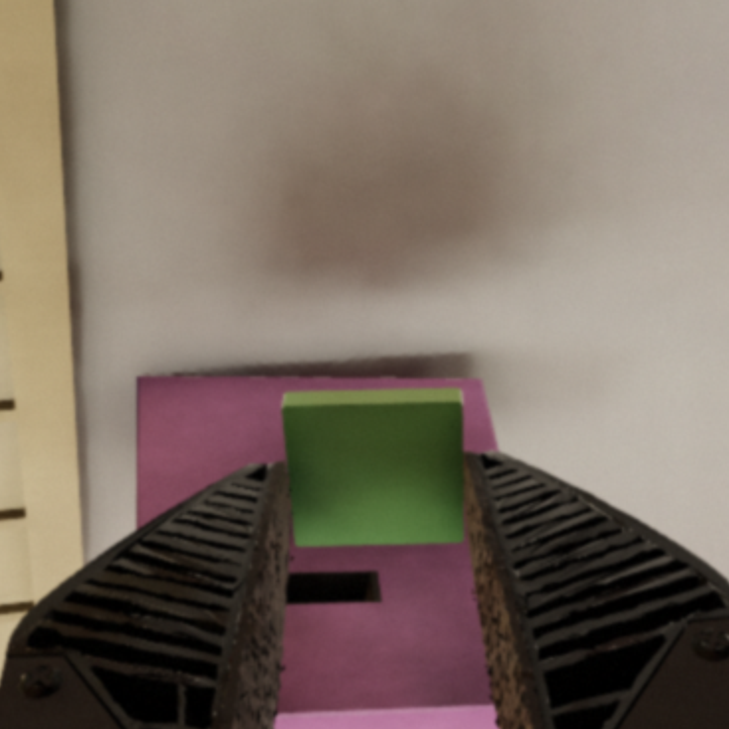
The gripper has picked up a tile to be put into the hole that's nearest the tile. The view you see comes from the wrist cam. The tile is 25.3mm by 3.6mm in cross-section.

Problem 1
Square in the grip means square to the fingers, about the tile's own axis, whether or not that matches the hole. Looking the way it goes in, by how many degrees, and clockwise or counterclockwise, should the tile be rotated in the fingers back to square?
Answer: It should be rotated 2.3° counterclockwise back to square.

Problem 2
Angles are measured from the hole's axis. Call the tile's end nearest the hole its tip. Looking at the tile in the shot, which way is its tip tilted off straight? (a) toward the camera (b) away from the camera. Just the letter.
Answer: a

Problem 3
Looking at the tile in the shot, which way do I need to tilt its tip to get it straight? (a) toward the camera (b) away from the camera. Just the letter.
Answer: b

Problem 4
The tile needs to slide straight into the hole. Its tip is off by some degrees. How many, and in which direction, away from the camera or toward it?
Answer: 10.4 degrees, toward the camera.

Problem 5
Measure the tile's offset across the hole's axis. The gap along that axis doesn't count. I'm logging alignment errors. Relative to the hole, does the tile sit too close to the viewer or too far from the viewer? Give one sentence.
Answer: It sits too close to the viewer.

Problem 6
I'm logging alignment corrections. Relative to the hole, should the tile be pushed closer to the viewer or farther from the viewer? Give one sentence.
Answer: It should be pushed farther from the viewer.

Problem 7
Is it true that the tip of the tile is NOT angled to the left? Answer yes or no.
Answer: yes

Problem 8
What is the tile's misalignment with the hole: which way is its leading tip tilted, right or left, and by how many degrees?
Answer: Right, 10.2 degrees

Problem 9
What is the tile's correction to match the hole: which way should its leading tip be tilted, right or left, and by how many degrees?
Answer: Left, 10.2 degrees

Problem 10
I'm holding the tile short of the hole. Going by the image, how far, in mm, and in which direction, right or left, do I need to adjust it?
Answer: 13.0 mm, left

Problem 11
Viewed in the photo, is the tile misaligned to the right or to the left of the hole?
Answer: Right

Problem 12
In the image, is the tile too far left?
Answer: No

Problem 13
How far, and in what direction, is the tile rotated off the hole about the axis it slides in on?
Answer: 8.2 degrees clockwise
